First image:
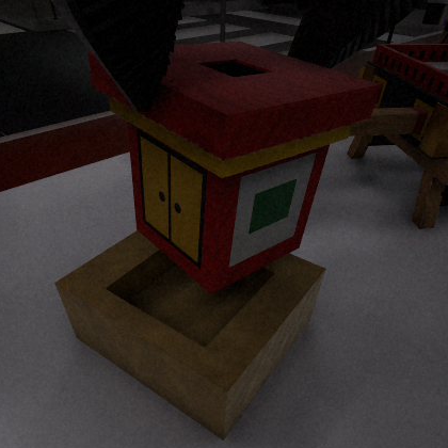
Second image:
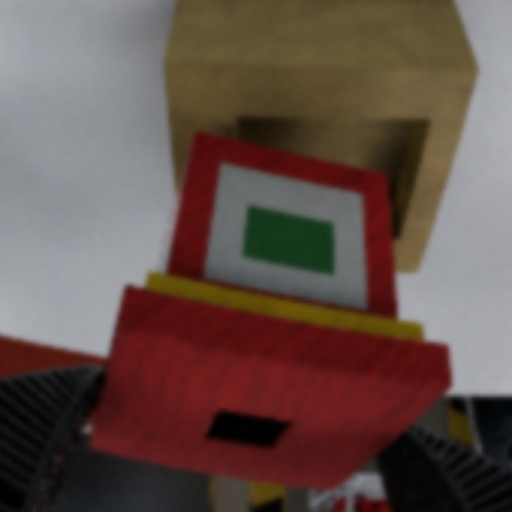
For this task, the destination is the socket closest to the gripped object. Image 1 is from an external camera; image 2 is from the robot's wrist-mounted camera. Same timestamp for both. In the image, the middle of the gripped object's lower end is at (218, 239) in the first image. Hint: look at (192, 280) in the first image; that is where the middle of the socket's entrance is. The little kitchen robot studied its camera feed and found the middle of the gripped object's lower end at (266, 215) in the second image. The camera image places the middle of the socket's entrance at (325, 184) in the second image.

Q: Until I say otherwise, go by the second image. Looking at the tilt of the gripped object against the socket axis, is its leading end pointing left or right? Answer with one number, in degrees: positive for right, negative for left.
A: 2
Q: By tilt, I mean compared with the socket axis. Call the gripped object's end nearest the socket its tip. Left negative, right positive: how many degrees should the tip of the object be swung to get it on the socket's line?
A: -2°
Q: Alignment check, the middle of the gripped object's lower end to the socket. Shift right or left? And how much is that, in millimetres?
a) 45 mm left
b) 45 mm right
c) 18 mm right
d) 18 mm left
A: c
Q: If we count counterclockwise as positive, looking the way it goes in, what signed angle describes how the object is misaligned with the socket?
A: -14°
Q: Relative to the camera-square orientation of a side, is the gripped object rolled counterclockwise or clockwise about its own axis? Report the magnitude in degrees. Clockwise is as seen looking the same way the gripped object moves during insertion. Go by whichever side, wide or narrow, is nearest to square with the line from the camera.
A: 13° clockwise
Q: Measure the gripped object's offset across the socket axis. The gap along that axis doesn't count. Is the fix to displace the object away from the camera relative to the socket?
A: Yes
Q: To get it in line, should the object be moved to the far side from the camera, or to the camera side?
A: To the far side from the camera, 2 mm.
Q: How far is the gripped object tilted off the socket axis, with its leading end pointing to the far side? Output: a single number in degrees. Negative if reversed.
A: 2
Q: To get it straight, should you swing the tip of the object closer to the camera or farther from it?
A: closer
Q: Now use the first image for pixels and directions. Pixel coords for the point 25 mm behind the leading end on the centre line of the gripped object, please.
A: (223, 188)
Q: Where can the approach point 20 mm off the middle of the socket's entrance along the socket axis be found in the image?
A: (191, 245)
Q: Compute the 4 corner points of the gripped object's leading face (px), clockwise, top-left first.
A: (135, 230), (223, 198), (299, 248), (210, 295)
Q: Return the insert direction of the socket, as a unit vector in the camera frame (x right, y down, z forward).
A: [-0.03, 0.70, 0.72]
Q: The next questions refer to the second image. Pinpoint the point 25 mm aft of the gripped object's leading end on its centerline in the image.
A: (261, 284)
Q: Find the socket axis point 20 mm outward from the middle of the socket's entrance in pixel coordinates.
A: (328, 236)
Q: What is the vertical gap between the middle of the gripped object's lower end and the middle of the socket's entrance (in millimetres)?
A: 13
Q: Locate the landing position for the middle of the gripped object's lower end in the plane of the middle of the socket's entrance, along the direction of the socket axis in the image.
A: (267, 181)
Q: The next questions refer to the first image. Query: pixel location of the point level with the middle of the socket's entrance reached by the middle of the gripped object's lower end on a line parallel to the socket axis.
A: (217, 262)
